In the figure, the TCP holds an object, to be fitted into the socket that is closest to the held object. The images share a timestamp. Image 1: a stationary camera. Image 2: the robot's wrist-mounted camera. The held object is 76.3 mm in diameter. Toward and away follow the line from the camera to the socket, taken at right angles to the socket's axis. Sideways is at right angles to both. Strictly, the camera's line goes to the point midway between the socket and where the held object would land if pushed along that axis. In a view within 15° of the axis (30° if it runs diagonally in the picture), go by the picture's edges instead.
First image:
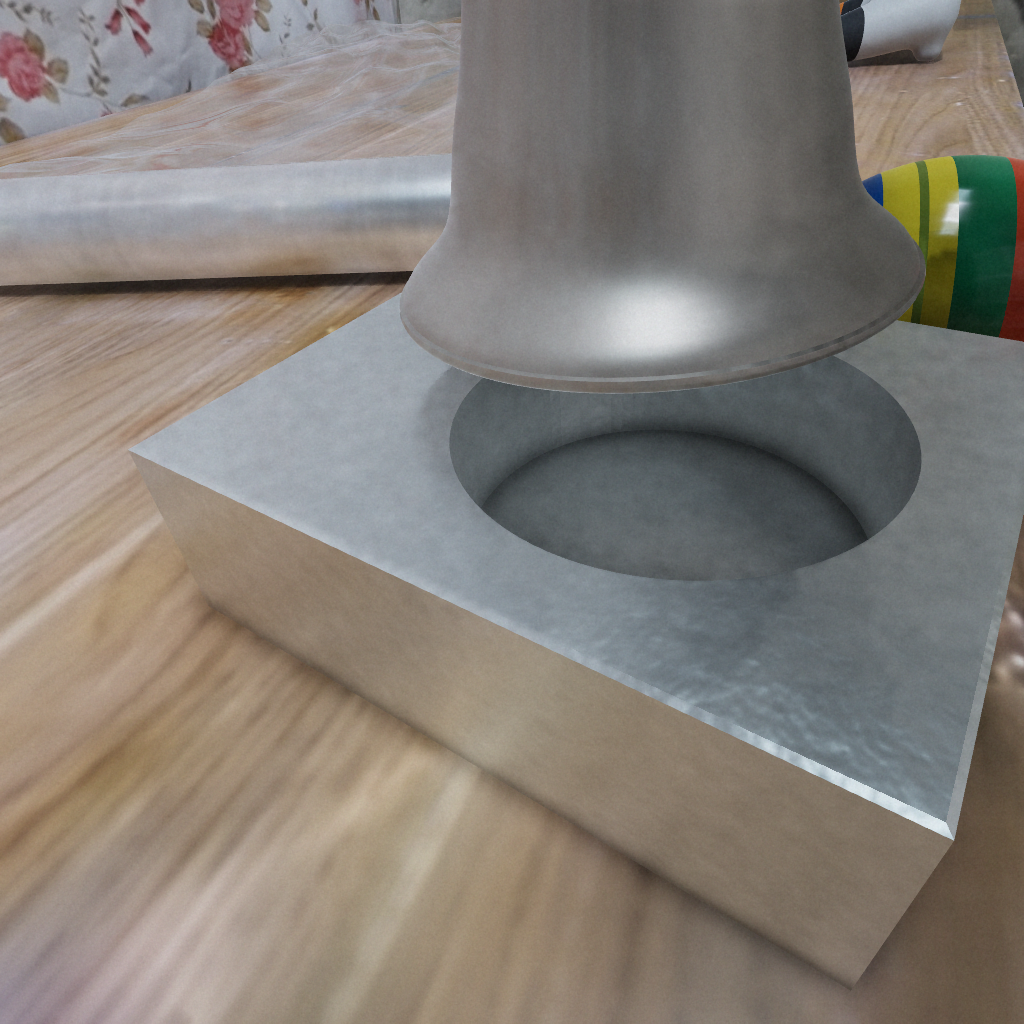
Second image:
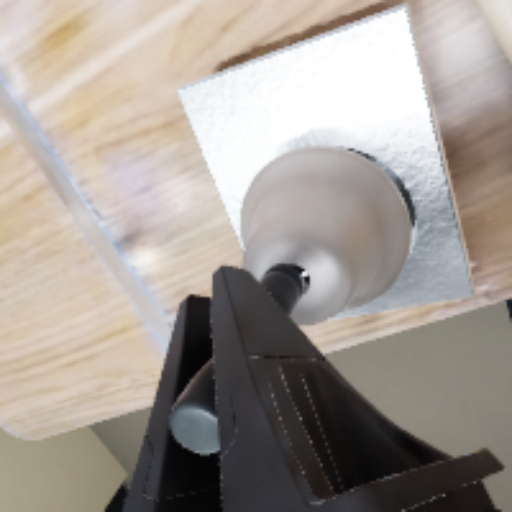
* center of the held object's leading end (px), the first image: (644, 275)
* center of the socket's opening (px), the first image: (671, 420)
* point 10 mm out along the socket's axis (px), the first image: (675, 368)
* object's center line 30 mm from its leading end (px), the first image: (639, 47)
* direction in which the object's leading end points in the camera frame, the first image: [0.14, 0.78, 0.61]
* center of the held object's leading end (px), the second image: (323, 232)
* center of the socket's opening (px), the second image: (335, 225)
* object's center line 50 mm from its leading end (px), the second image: (291, 280)
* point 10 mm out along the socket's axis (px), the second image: (331, 233)
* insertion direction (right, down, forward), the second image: [0.22, -0.43, 0.88]
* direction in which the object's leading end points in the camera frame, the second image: [0.25, -0.37, 0.89]
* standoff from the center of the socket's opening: 24.2 mm
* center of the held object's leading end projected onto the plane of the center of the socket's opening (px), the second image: (332, 212)
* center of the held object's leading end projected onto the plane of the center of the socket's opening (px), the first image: (638, 409)
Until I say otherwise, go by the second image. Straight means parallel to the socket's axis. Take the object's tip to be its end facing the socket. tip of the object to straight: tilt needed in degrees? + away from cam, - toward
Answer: -3°
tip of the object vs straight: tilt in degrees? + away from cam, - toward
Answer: +3°
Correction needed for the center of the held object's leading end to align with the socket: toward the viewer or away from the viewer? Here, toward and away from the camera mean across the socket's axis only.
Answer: away
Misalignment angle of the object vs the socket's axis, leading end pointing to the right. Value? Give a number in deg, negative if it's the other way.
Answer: 3
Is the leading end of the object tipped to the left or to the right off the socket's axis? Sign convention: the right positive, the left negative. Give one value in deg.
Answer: 3
